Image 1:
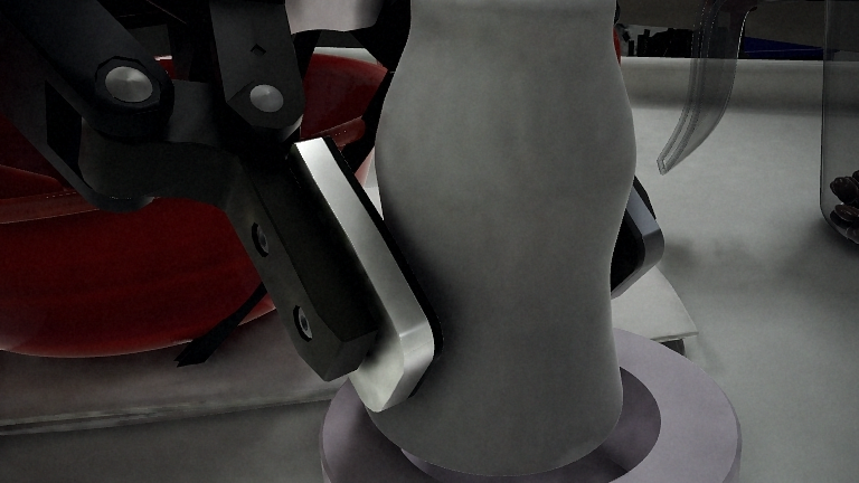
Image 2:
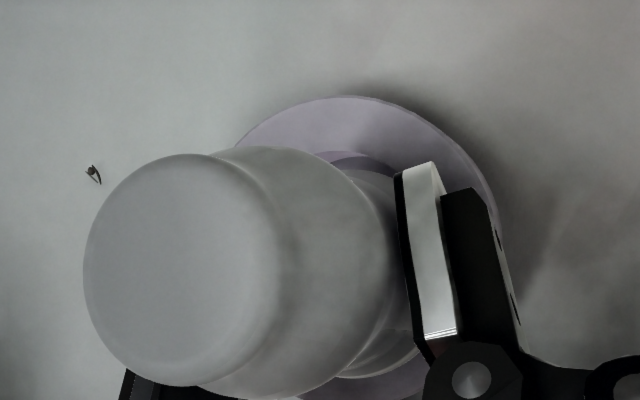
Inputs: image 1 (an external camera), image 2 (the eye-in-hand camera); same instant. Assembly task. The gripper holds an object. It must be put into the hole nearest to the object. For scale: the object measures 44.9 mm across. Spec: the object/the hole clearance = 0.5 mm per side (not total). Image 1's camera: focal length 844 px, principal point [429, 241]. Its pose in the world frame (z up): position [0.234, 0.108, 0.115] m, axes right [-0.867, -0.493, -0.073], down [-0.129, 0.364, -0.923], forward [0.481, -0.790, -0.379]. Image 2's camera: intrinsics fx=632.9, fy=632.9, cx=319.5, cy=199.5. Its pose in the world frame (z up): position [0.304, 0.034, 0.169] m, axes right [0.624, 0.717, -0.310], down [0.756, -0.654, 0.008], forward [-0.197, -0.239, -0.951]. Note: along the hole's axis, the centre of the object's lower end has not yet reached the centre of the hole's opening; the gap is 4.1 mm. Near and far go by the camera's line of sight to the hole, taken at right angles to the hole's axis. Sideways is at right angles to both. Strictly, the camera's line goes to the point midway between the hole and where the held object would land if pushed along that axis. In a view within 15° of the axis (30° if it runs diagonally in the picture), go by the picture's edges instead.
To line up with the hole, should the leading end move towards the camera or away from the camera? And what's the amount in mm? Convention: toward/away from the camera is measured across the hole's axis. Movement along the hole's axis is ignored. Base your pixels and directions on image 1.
2 mm towards
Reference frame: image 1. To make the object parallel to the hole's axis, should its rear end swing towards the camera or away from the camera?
away
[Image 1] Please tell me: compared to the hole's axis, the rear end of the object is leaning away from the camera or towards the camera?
towards
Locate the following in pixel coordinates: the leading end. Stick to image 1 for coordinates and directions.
[490, 385]
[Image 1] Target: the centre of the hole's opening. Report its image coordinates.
[523, 411]
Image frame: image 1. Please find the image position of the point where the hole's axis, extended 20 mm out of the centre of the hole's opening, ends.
[520, 308]
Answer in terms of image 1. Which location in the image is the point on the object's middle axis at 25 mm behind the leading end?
[497, 260]
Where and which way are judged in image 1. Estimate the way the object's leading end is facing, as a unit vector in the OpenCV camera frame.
[-0.01, 0.88, 0.47]
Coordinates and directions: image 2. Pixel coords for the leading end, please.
[349, 271]
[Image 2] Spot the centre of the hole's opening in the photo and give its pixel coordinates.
[335, 251]
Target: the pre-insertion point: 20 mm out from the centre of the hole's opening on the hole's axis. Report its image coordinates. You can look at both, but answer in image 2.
[306, 260]
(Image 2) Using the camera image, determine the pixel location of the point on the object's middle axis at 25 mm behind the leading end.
[307, 270]
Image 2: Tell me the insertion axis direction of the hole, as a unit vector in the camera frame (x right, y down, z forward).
[0.31, -0.01, 0.95]
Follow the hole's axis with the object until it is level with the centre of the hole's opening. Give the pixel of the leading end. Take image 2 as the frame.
[354, 269]
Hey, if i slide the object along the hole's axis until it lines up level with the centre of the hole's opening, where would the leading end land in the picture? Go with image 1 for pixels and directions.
[491, 405]
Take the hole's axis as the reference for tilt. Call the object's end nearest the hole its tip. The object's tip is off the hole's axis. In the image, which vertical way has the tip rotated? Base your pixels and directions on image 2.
Down
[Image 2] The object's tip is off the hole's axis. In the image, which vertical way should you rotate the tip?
Up
